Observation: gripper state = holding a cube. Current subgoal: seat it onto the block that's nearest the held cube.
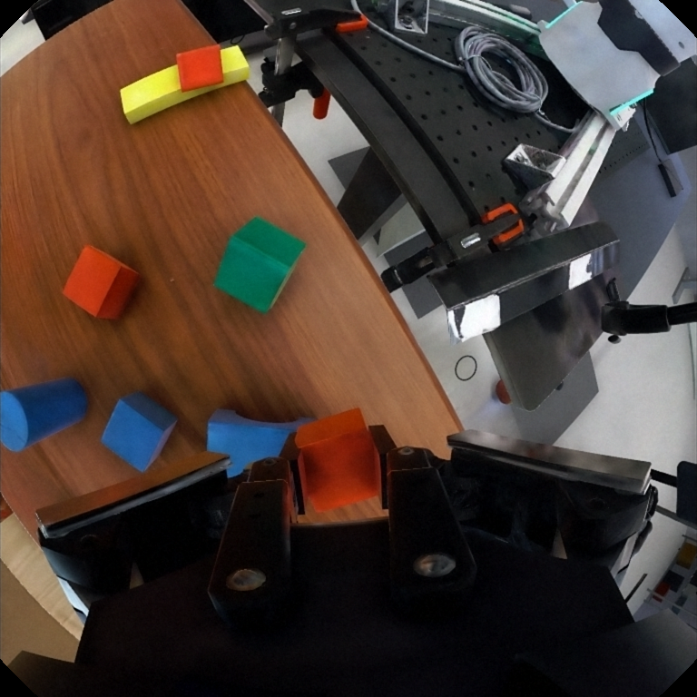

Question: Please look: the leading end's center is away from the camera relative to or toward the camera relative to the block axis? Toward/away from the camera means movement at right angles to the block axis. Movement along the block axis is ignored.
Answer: toward
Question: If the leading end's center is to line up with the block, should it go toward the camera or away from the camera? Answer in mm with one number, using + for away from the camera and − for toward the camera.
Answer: +1.6
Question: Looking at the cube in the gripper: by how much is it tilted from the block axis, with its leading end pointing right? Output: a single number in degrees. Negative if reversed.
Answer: +11
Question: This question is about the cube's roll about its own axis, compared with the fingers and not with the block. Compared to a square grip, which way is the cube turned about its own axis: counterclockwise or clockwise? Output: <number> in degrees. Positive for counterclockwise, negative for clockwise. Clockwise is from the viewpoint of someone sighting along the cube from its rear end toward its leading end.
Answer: +13
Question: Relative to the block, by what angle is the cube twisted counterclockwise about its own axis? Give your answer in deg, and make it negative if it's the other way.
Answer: +25
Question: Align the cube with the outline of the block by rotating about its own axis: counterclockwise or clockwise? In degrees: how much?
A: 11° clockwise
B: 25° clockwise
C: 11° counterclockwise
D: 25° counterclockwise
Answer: B
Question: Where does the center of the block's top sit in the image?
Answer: x=265, y=455
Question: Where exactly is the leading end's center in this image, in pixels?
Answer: x=338, y=444
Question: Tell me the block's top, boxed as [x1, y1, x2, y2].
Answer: [206, 420, 327, 484]
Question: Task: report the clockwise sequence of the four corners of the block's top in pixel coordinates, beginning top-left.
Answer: x=207, y=420, x=327, y=432, x=321, y=484, x=206, y=474
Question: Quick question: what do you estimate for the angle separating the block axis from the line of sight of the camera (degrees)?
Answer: 21°
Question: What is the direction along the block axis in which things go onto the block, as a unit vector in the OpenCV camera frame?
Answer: [-0.24, -0.03, 0.97]
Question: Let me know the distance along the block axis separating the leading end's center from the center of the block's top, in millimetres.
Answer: 16.2 mm
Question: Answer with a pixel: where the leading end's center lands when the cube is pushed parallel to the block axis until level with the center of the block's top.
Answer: x=331, y=434
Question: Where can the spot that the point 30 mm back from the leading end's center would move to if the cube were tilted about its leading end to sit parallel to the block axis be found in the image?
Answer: x=355, y=470
